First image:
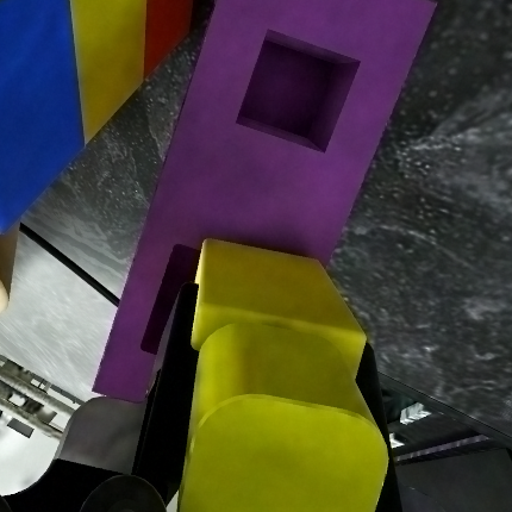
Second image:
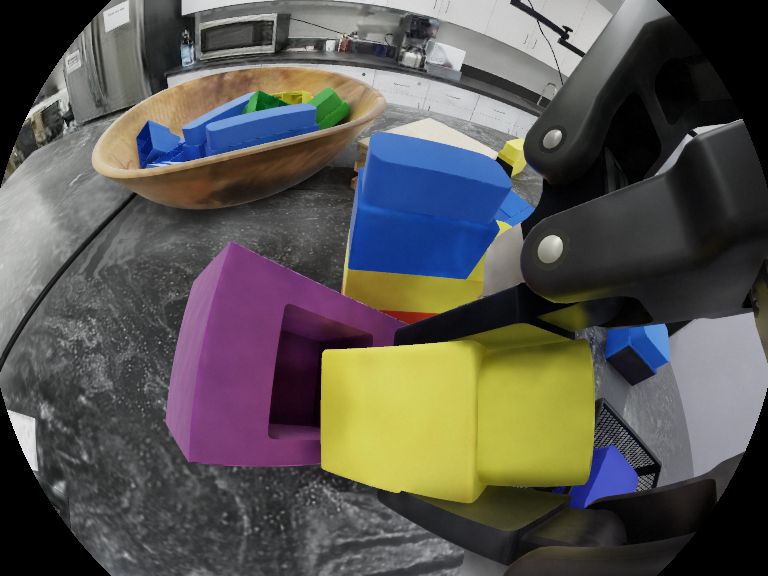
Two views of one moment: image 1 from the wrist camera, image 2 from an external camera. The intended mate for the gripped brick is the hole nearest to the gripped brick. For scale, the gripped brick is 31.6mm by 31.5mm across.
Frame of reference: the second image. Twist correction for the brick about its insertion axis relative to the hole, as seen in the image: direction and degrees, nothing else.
clockwise 7°

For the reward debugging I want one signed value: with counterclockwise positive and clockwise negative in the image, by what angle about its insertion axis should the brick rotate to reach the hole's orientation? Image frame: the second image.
-7°

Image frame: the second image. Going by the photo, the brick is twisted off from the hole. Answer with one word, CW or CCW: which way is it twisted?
CCW

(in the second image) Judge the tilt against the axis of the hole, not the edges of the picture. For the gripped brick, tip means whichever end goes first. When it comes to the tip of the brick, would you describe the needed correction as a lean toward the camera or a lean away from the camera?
Away

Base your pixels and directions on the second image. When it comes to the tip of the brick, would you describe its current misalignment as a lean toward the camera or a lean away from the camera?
Toward

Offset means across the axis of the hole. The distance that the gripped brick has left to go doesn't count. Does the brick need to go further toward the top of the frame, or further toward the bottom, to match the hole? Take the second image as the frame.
Further toward the top

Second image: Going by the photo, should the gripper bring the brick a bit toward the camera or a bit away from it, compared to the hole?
A bit toward the camera, 9.0 mm.

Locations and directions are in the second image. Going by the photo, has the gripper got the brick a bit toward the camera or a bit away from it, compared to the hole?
A bit away from the camera, 9.0 mm.

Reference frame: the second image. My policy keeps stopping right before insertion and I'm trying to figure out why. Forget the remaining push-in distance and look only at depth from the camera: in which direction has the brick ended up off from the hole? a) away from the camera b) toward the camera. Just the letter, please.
a

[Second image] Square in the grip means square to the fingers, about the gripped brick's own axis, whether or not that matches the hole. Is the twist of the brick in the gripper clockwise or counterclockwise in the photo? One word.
counterclockwise

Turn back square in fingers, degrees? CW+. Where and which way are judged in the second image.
+9°
